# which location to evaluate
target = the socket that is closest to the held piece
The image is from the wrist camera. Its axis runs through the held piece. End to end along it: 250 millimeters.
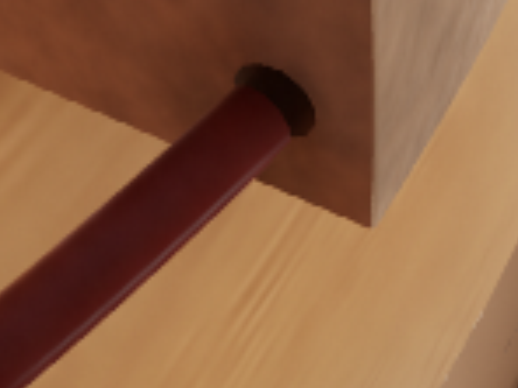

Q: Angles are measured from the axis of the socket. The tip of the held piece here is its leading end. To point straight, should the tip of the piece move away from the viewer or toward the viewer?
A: away
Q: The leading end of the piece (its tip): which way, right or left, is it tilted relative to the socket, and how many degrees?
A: Right, 8°
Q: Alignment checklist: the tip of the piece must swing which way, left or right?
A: left
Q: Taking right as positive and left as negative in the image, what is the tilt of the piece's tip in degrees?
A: 8°
